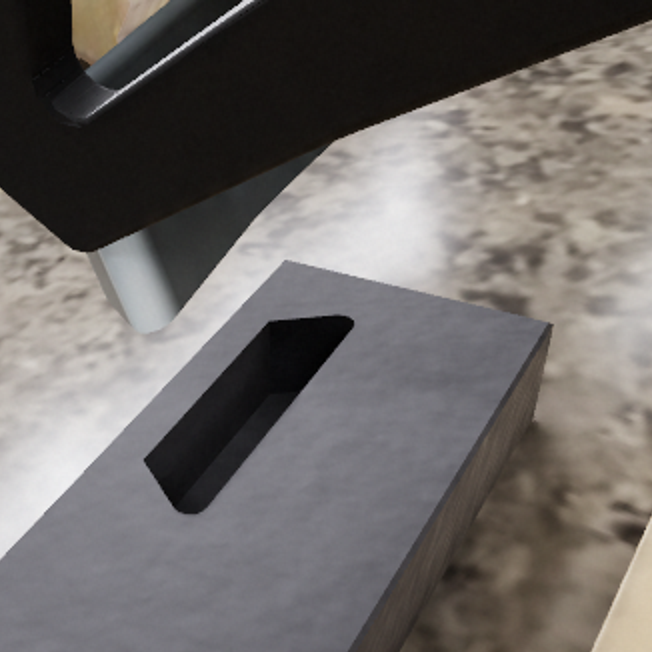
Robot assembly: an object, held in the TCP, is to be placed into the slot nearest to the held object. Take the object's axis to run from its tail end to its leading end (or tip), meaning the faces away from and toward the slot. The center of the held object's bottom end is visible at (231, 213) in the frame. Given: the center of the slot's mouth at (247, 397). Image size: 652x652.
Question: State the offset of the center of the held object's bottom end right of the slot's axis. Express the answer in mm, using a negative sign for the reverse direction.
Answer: -1
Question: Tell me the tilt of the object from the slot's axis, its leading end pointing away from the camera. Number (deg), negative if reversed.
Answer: -7
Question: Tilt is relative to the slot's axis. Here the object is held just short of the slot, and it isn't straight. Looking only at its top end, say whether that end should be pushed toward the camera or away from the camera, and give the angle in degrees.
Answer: Toward the camera, 7°
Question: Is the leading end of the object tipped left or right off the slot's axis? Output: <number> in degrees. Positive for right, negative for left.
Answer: 16
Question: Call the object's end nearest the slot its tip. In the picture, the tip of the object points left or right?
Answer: right
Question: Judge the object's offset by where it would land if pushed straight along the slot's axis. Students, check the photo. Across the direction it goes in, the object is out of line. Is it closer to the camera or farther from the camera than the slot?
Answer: Closer
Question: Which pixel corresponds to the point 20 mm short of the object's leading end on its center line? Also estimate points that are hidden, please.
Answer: (168, 35)
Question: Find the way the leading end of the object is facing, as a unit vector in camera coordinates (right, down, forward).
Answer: [0.38, 0.75, 0.53]
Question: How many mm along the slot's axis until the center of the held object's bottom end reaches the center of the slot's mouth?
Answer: 33 mm
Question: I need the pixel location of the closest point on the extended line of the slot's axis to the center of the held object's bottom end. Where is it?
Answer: (240, 175)
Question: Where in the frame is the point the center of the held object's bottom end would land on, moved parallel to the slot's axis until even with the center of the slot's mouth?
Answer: (240, 439)
